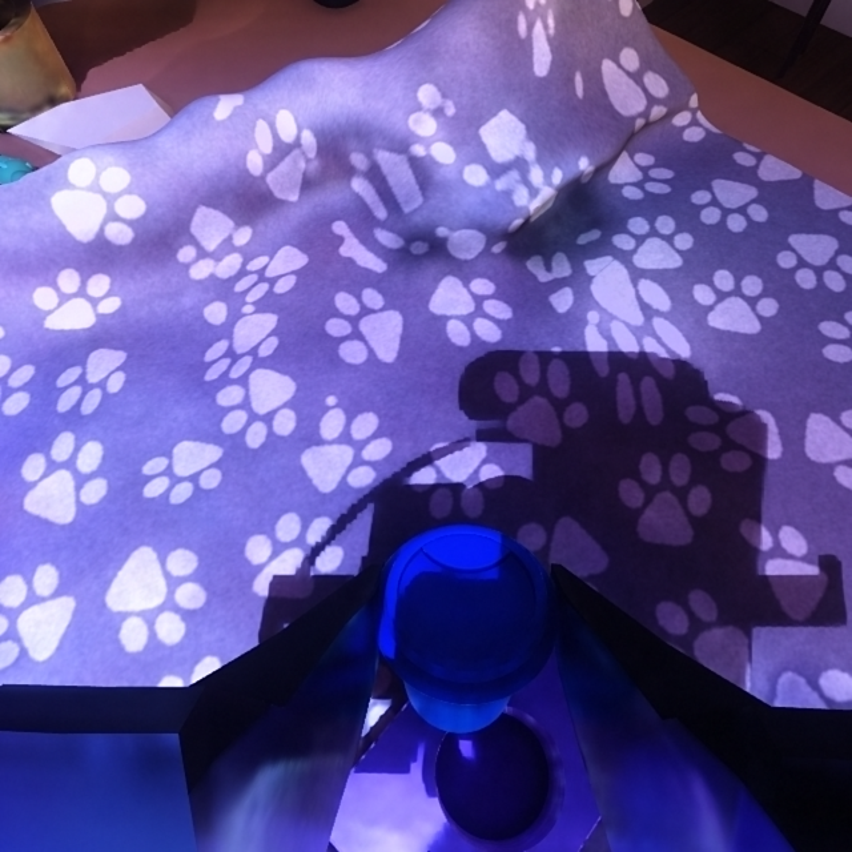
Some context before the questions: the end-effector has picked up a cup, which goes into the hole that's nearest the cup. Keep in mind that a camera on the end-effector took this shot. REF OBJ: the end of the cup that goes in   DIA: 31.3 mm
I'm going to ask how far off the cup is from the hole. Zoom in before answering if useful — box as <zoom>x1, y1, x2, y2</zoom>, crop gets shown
<zoom>250, 342, 760, 852</zoom>
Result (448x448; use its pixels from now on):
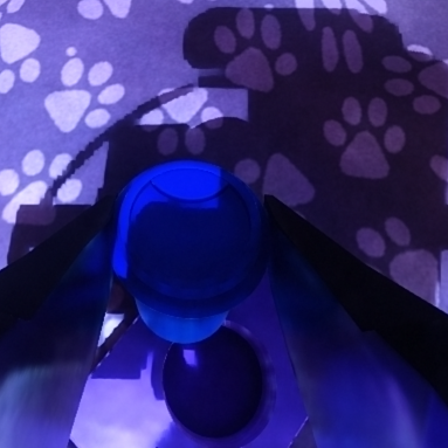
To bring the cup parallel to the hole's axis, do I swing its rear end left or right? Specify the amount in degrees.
Left, 1°
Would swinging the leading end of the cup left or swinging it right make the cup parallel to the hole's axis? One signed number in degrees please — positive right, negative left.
+1
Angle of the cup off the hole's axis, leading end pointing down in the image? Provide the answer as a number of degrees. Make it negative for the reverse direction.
+15
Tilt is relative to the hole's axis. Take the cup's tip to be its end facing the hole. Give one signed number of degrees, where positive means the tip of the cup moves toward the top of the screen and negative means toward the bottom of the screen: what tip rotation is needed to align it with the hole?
15
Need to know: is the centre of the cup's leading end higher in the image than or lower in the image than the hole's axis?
Higher
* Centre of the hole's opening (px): x=219, y=381
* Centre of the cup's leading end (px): x=182, y=294
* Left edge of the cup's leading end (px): x=135, y=294
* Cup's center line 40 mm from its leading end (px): x=188, y=228
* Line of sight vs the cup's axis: 21°
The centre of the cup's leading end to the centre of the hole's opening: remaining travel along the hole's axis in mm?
Hard to tell from nearly end-on: roughly 0 to 18 mm. A side view would help.
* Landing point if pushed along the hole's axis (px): x=181, y=298
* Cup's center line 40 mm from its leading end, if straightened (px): x=186, y=275
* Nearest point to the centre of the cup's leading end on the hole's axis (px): x=222, y=382
